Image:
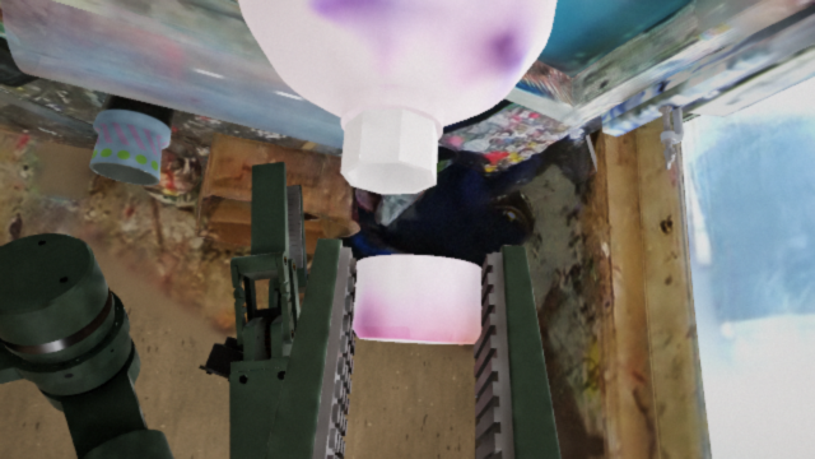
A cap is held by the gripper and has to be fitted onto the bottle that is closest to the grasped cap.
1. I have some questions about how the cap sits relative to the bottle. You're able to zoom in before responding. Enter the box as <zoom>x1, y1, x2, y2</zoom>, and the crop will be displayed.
<zoom>320, 120, 570, 370</zoom>
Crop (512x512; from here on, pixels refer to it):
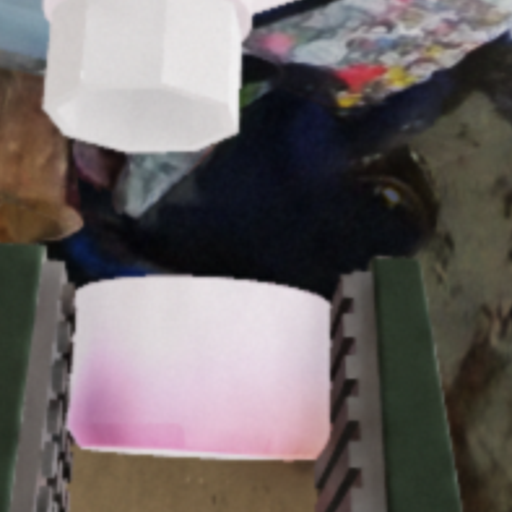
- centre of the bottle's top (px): (141, 120)
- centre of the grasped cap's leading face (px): (202, 302)
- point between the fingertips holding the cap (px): (202, 330)
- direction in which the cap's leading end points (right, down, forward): [0.05, -0.96, 0.26]
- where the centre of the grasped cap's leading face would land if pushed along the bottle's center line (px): (211, 122)
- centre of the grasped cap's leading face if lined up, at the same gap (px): (129, 299)
